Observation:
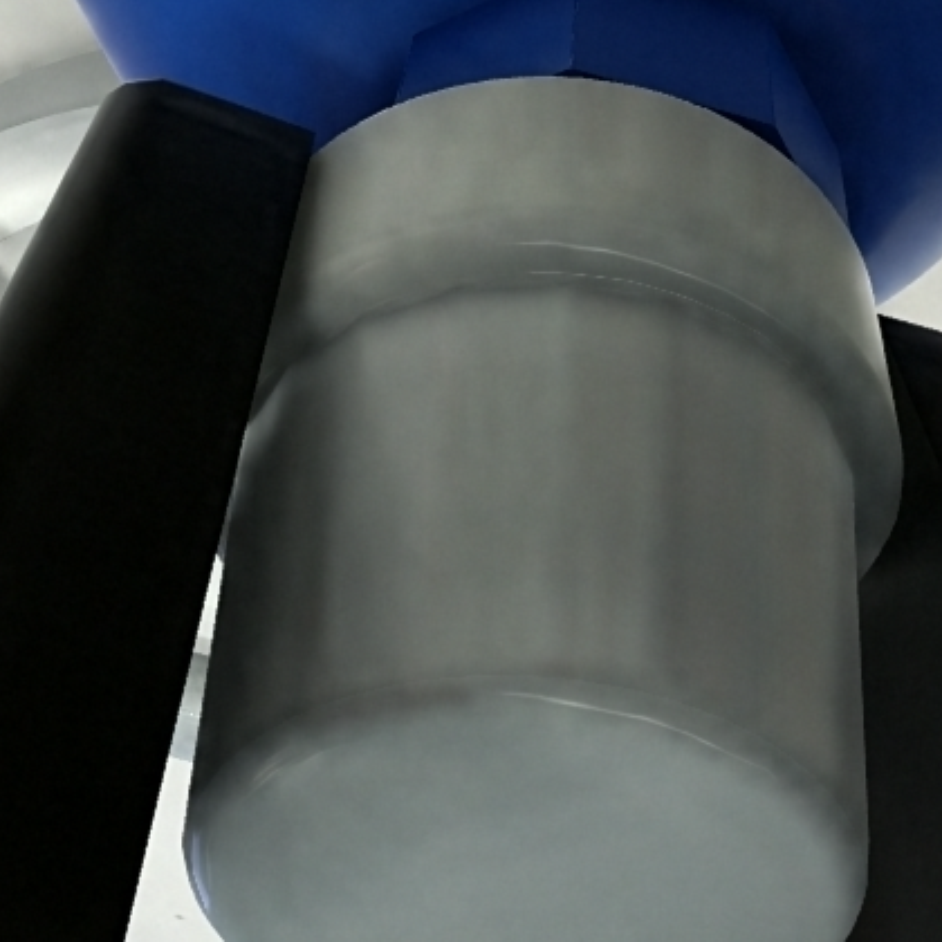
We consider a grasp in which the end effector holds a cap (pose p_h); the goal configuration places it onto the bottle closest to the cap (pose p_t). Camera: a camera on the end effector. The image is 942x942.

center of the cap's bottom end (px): (551, 340)
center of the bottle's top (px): (597, 287)
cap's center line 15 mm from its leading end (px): (532, 651)

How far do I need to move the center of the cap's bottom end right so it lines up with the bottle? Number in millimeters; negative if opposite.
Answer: 1.6
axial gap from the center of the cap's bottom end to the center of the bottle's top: 0.9 mm

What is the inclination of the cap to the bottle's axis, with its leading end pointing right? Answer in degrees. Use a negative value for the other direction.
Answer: 0
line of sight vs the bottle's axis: 40 deg
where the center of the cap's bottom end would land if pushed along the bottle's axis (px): (553, 326)

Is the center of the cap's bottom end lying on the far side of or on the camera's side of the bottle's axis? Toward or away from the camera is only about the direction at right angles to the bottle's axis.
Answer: far side

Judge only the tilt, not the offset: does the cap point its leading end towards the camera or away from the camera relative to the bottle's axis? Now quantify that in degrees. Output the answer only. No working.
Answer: 0 deg
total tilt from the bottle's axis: 1 deg
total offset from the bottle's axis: 2.7 mm
